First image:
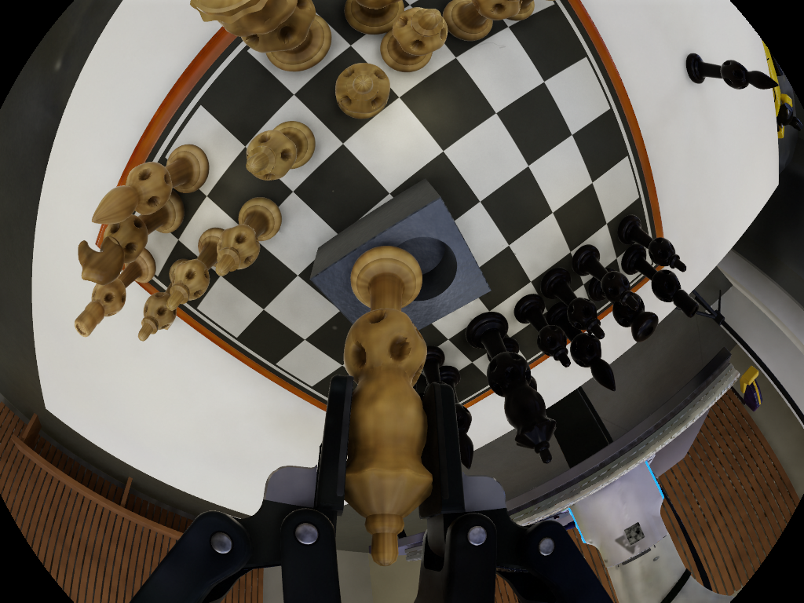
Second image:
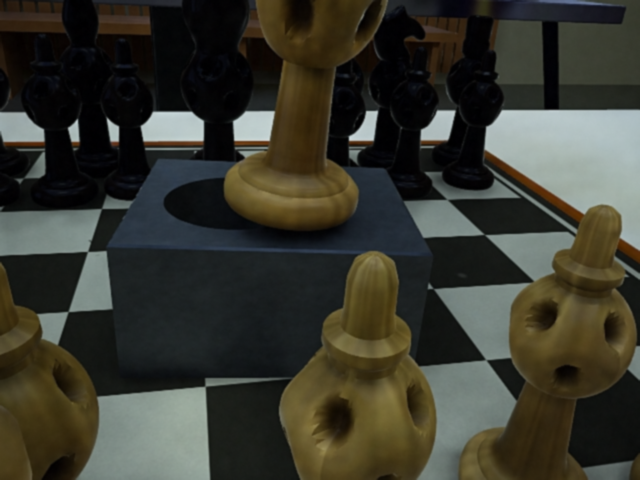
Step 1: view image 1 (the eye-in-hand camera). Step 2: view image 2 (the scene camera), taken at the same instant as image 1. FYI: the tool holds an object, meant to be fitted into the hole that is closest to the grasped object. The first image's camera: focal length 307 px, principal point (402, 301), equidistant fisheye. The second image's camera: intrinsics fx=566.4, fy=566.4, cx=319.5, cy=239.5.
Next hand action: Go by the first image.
Tilt the object's rear end 4.1° right, pivoting on its leading end. Shift the object 18 mm right and 4 mm to the far side. Then guide it straight in.
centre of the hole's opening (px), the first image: (421, 270)
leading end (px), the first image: (386, 276)
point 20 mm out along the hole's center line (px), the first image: (428, 292)
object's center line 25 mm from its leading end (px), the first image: (386, 306)
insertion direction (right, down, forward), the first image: [-0.12, -0.58, 0.81]
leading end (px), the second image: (290, 200)
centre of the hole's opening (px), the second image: (234, 200)
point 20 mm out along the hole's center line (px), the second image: (234, 131)
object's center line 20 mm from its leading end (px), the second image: (298, 127)
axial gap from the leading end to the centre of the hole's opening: 5 mm
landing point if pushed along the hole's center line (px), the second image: (289, 217)
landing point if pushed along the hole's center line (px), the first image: (385, 271)
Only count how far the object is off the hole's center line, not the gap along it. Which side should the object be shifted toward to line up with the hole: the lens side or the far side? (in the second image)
the far side
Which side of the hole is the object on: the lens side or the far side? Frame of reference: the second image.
the lens side
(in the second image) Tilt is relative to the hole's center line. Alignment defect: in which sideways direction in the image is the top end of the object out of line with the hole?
Right
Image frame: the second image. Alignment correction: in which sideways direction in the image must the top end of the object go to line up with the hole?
Left
